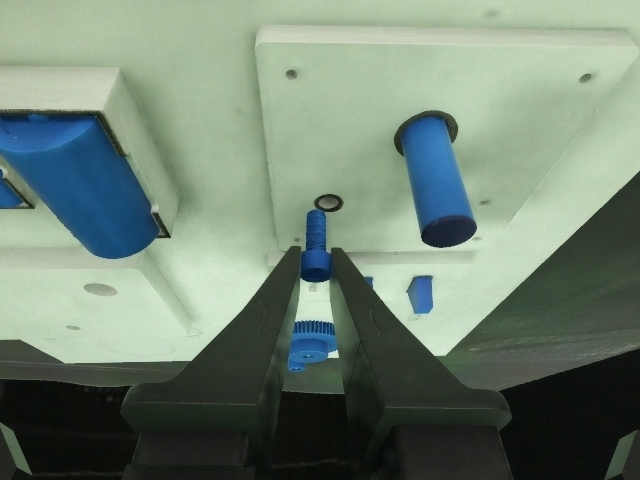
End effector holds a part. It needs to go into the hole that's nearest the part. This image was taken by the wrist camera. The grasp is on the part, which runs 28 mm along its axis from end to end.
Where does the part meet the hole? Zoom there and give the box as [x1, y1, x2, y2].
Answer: [230, 180, 350, 300]
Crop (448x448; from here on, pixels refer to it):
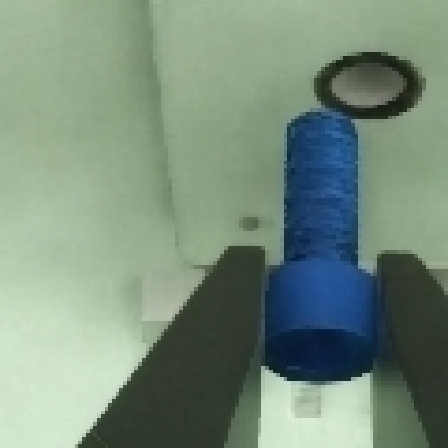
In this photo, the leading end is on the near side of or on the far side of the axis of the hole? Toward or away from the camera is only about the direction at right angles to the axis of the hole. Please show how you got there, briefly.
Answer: Leading end at (322, 132), hole at (368, 88)
Gap along the axis ≈ 9.3 mm
Pushed straight in, it lands at (320, 66)
Its miss has a component of 24.2 px to the near side
Scale that way ≈ 5.5 px/mm
Offset = 24.2 / 5.5 = 4.4 mm
=> near side
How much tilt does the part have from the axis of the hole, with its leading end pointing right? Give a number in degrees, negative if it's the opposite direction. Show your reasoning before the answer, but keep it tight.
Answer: Leading end at (322, 132)
20 mm back along its center line: (320, 289)
If it were straight, that would be at (327, 289)
The difference has a component of 6.9 px left
At about 9.8 px/mm, that's 6.9 / 9.8 = 0.7 mm
Its rear end leans asin(0.7 / 20) = 2° that way, so its leading end points right
=> 2
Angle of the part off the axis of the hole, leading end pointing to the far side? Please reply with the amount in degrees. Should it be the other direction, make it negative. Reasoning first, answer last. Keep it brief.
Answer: If it were straight, the part would be seen about 53° from end-on
It's seen about 53° from end-on
Its rear end leans 53 - 53 = 0°
=> 0
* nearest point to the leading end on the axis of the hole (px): (371, 153)
